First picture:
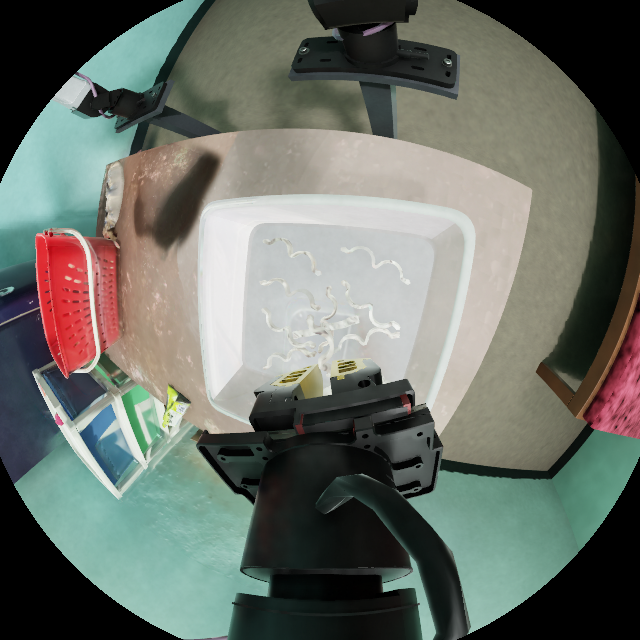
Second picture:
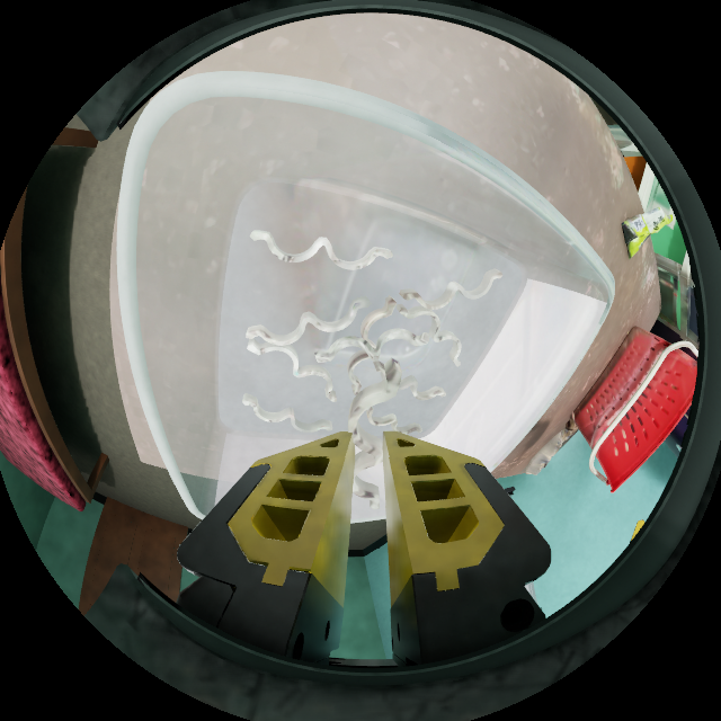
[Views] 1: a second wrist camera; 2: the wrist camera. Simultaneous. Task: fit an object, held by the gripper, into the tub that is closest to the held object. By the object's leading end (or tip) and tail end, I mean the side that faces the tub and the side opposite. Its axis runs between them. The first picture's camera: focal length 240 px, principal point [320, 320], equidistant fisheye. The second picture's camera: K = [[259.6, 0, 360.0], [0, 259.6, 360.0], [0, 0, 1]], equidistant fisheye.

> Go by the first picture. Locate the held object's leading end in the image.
[326, 359]

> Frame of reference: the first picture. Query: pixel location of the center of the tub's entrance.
[300, 343]

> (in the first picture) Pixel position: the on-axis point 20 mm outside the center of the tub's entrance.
[291, 352]

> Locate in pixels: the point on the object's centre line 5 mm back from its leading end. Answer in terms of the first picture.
[326, 363]

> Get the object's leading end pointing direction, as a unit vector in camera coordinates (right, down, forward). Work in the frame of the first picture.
[0.04, -0.39, 0.92]

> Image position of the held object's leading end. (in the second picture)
[367, 444]

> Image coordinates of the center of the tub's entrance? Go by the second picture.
[408, 433]

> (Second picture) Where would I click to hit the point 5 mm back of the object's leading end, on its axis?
[367, 453]

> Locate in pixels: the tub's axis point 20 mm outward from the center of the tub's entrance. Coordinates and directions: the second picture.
[423, 468]

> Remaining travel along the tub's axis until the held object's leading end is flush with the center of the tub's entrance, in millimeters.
9 mm

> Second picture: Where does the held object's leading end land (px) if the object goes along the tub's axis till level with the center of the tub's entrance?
[362, 426]

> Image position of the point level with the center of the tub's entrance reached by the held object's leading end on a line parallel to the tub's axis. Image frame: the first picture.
[329, 355]

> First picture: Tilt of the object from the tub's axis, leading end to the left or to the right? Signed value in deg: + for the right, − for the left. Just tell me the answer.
-15

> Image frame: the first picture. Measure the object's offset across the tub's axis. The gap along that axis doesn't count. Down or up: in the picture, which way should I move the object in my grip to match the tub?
up

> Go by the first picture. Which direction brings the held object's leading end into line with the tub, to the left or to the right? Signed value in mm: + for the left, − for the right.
+24

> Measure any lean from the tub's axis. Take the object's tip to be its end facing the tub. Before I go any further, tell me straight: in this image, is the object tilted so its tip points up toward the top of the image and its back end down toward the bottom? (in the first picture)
Yes

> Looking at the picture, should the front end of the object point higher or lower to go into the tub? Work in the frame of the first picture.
lower

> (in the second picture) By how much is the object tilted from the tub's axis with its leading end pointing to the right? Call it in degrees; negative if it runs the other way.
+10

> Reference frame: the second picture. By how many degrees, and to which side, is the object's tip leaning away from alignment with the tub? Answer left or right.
10 degrees, right
